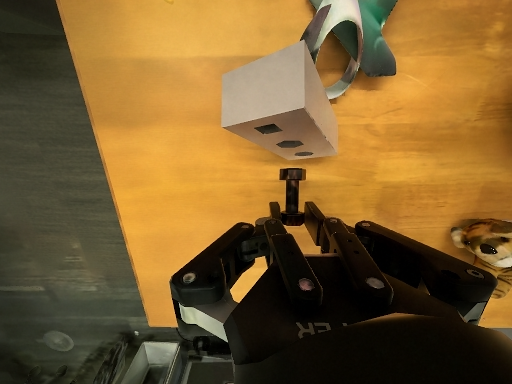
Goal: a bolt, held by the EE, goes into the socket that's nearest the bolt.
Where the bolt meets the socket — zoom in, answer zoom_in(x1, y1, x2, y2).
zoom_in(220, 100, 350, 230)
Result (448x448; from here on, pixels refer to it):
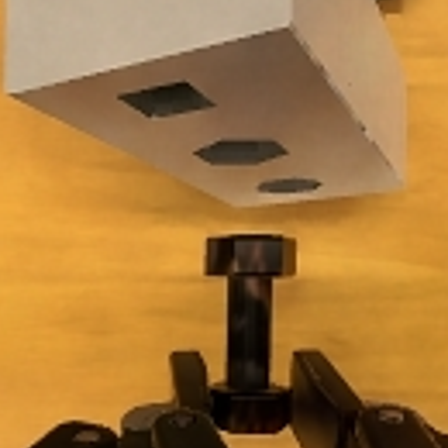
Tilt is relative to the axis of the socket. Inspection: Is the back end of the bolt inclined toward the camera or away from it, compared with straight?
The back end is inclined 6° away from the camera.
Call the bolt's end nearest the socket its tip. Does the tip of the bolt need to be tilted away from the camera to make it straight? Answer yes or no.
yes
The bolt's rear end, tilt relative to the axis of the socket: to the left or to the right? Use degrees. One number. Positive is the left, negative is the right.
1
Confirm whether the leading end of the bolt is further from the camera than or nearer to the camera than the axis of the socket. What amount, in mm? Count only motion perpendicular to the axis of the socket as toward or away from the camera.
Hard to tell from this view: somewhere between 1.0 mm nearer and 12.0 mm further. A closer look or another angle would help.
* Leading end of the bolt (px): (251, 235)
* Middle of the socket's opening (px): (240, 152)
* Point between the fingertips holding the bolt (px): (243, 385)
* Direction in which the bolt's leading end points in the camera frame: [0.01, -1.00, -0.08]
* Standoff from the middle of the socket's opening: 18.7 mm
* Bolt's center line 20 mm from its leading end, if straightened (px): (251, 315)
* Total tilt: 7°
